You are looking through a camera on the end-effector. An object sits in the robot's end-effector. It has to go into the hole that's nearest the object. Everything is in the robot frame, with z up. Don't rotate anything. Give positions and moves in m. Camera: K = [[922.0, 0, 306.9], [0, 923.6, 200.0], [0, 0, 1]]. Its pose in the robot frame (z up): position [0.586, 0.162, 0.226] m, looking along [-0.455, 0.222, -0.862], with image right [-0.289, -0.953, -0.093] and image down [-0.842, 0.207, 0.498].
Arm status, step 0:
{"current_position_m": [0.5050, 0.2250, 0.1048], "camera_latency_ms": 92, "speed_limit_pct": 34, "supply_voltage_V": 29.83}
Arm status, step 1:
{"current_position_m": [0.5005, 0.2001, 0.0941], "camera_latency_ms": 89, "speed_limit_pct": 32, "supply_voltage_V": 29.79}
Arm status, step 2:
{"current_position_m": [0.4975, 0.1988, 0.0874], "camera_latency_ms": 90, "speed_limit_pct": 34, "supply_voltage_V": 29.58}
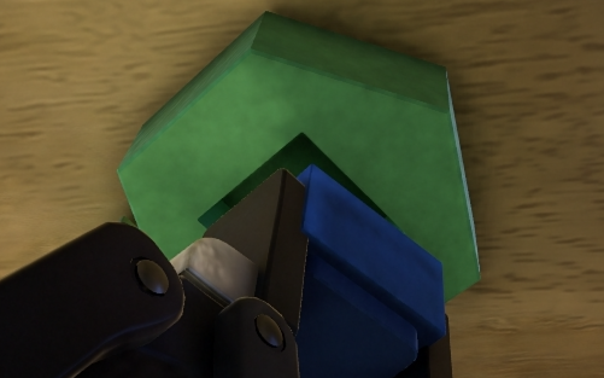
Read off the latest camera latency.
90 ms
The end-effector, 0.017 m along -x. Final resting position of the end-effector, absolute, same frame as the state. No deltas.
[0.4805, 0.1988, 0.0874]
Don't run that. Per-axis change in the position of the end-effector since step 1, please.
[-0.0030, -0.0013, -0.0067]
